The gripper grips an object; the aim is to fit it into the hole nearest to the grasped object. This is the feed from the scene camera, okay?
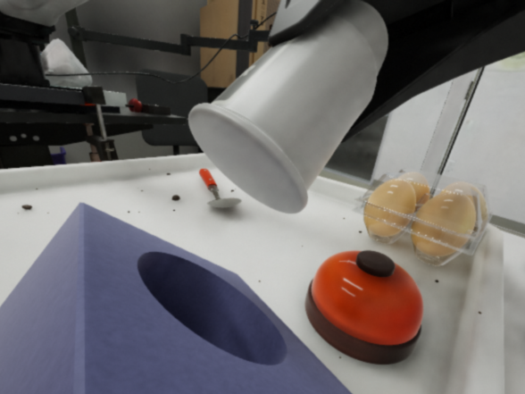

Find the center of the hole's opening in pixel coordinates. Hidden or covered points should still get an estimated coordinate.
(217, 299)
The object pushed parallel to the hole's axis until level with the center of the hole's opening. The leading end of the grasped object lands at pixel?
(175, 267)
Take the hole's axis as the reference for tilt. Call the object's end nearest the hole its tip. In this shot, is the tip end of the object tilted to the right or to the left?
It's tilted to the left.
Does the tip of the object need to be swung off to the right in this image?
Yes.
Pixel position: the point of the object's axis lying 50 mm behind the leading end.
(326, 73)
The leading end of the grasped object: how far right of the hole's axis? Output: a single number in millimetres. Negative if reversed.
-16
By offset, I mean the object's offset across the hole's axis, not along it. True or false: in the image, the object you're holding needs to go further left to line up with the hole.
False
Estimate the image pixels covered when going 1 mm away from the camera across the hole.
1.1
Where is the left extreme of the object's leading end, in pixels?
(186, 124)
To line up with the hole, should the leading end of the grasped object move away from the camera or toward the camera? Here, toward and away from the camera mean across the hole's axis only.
Toward
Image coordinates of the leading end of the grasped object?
(243, 170)
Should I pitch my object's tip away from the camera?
Yes.
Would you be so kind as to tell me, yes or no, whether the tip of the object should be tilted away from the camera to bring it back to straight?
Yes
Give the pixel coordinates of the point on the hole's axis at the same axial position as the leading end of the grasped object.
(286, 197)
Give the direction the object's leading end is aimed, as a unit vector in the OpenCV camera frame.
[-0.59, 0.77, -0.23]
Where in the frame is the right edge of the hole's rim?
(285, 343)
